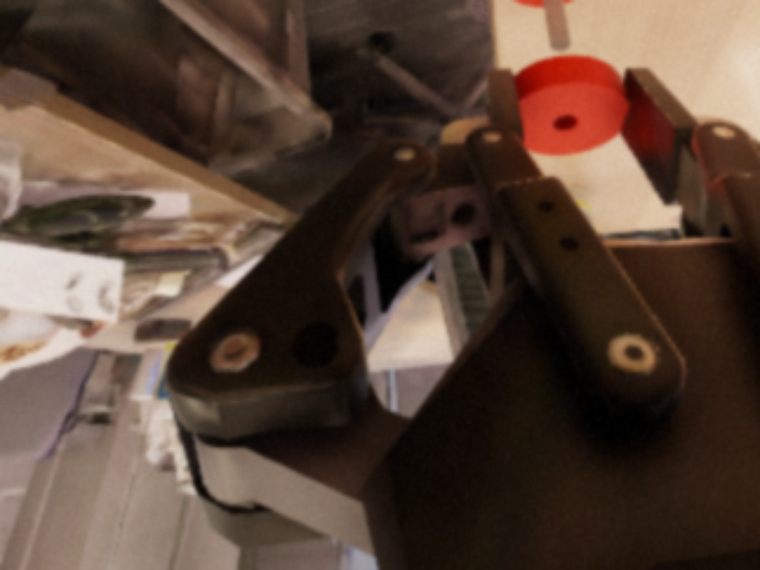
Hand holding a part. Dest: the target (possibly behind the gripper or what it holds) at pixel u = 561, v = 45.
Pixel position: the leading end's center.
(562,94)

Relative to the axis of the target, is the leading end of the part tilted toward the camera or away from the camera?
away

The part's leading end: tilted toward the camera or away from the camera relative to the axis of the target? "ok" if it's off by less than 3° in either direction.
away

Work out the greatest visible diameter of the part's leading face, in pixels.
122

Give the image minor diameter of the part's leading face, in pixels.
73

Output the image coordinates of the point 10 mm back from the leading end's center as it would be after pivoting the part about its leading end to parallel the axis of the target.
(567,123)

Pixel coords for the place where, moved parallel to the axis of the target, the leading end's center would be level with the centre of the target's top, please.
(554,51)
